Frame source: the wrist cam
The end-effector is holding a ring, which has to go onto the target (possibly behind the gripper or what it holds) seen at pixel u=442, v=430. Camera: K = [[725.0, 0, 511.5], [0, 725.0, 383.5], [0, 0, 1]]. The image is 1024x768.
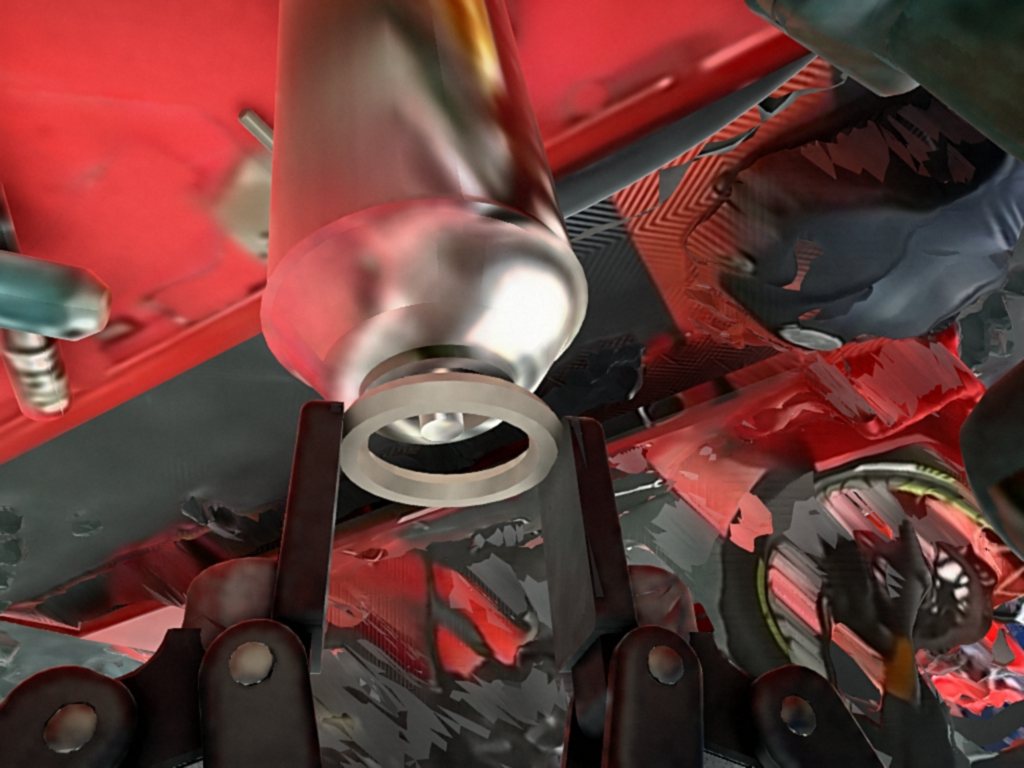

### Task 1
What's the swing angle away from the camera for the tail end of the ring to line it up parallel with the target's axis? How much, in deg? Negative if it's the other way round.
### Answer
+0.6
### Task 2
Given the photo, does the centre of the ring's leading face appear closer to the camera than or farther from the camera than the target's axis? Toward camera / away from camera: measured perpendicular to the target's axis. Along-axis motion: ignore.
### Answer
closer
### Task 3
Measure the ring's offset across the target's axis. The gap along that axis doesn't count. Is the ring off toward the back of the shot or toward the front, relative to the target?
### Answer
Toward the front
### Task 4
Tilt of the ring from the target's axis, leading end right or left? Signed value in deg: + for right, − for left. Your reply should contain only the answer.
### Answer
+5.7
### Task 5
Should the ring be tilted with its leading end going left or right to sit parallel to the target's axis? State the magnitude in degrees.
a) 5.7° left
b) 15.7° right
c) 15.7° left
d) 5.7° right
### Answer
a
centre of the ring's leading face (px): x=449, y=433
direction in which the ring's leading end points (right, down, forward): [-0.05, -0.82, 0.57]
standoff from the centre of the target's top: 2.7 mm
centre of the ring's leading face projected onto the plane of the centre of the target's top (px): x=447, y=420
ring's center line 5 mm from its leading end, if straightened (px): x=452, y=458
